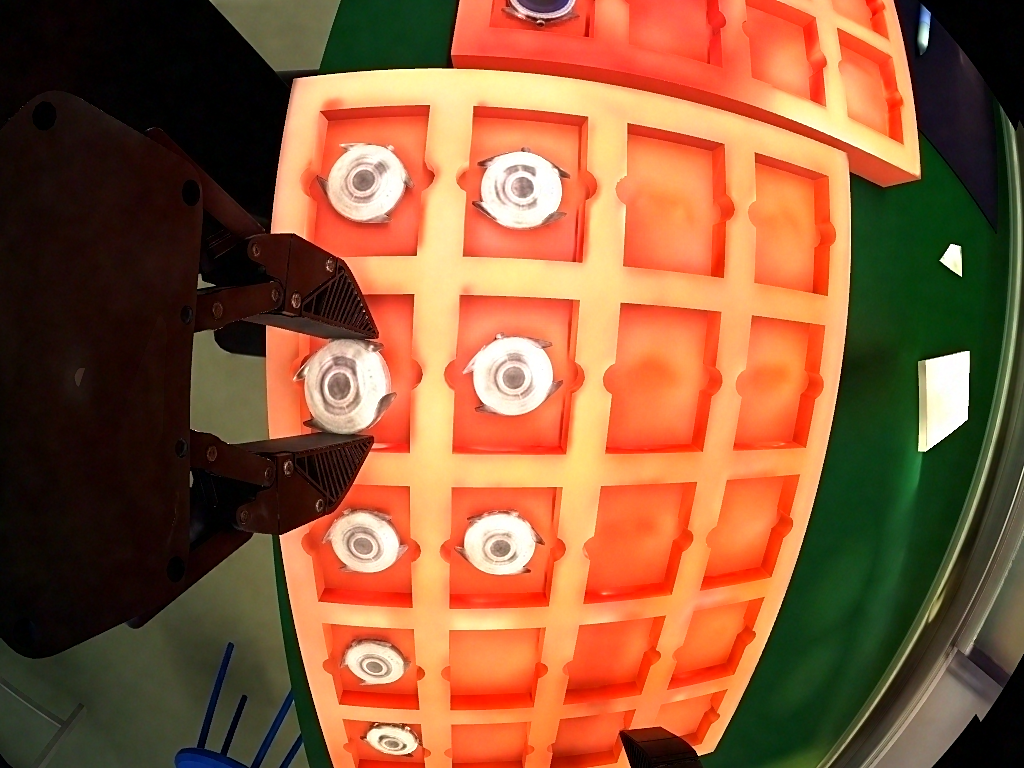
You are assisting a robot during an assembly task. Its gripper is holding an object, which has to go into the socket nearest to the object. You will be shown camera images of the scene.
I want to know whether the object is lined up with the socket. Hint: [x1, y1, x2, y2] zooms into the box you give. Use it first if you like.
[260, 250, 570, 560]
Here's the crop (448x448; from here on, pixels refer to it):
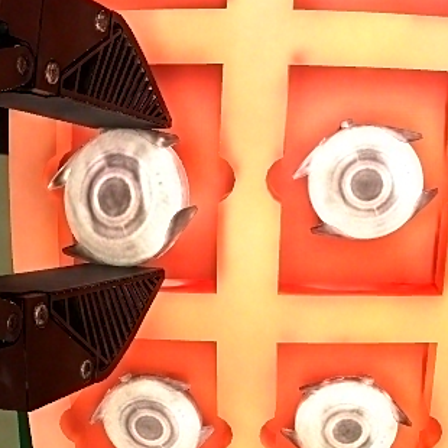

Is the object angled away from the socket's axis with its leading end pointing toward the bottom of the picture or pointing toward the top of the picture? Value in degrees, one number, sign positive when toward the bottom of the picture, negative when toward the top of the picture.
12

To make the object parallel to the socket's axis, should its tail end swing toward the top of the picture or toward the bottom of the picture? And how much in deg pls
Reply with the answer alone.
12° down

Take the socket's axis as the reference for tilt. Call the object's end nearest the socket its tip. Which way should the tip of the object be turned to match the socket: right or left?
Left
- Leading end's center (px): (131, 197)
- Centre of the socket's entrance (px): (135, 181)
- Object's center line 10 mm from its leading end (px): (114, 196)
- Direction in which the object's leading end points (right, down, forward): [0.17, 0.03, 0.99]
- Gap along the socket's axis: 27.9 mm
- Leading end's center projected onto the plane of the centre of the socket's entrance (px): (151, 182)
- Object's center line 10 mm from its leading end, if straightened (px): (122, 203)
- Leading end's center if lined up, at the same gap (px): (112, 195)
